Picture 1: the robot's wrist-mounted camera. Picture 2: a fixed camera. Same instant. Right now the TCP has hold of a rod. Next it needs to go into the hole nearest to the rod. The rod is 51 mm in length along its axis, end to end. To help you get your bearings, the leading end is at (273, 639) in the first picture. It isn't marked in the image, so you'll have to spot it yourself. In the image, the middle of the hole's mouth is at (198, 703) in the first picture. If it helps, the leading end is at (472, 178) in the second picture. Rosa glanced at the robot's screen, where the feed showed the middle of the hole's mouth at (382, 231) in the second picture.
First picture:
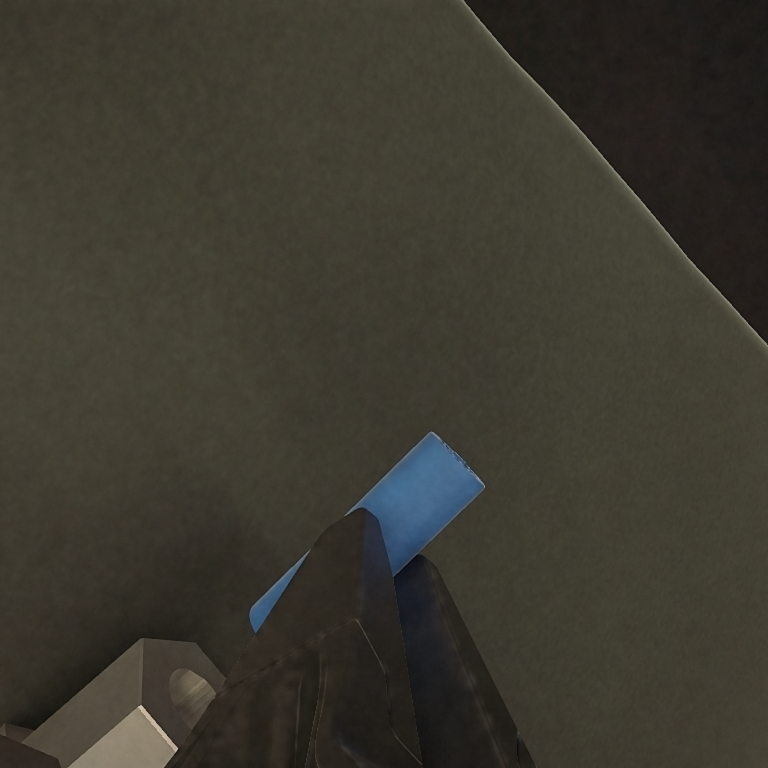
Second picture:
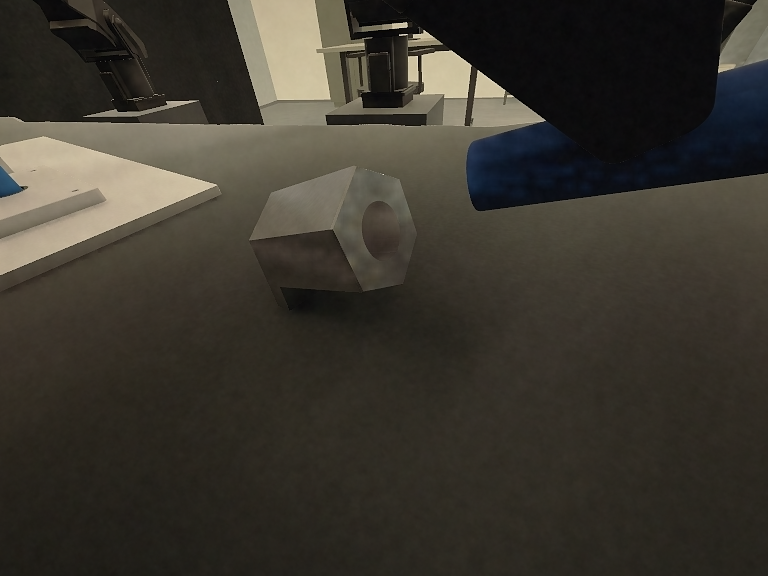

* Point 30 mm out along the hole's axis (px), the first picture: (305, 611)
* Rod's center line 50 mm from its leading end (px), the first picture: (456, 459)
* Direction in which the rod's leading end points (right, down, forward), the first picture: [-0.71, 0.70, 0.06]
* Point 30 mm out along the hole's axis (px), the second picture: (493, 219)
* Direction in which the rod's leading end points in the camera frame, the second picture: [-0.82, -0.03, 0.58]
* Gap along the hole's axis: 25.0 mm
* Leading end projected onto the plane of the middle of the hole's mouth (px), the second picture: (383, 196)
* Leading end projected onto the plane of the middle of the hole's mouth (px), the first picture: (178, 720)
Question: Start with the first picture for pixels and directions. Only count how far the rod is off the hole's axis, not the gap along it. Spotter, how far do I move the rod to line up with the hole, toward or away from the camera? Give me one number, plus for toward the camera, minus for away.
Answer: -9.6 mm
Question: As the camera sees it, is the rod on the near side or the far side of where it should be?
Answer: the near side
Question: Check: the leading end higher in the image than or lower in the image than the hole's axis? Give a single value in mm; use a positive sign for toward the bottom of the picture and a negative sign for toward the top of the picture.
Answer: 0.0
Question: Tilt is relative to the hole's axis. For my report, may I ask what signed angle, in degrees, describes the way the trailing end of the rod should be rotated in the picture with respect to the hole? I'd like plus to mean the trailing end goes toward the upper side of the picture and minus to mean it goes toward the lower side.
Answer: -4°
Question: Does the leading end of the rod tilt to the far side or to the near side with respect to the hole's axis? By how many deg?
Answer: Far side, 1°
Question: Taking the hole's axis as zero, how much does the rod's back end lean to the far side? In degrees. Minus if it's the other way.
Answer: -1
